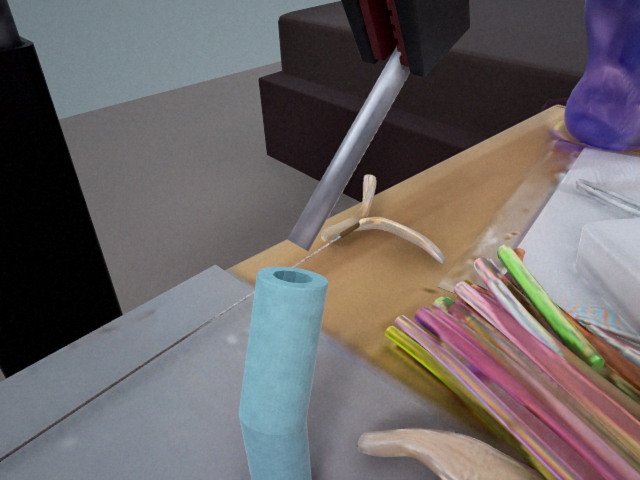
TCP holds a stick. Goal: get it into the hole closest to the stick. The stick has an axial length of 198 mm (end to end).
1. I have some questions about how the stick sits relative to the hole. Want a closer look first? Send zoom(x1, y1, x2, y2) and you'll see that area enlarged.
zoom(210, 140, 400, 330)
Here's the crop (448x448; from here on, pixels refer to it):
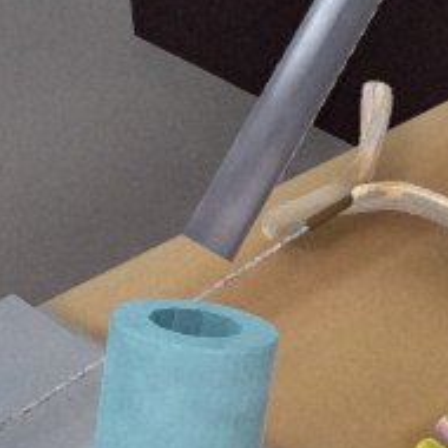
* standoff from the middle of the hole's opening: 9.1 mm
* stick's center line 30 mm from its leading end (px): (331, 29)
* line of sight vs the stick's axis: 89 degrees

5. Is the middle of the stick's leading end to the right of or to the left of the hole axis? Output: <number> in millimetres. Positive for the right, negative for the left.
0.1
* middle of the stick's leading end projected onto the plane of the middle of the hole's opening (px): (196, 322)
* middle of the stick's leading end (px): (206, 249)

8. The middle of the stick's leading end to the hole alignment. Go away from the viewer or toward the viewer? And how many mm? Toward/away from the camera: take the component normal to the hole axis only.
away, 0.3 mm
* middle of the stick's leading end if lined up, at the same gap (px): (206, 249)
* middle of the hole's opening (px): (195, 322)

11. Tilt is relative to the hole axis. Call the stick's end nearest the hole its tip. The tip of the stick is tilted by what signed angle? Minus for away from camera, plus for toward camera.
+11°
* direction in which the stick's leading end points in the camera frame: [-0.49, 0.87, -0.01]
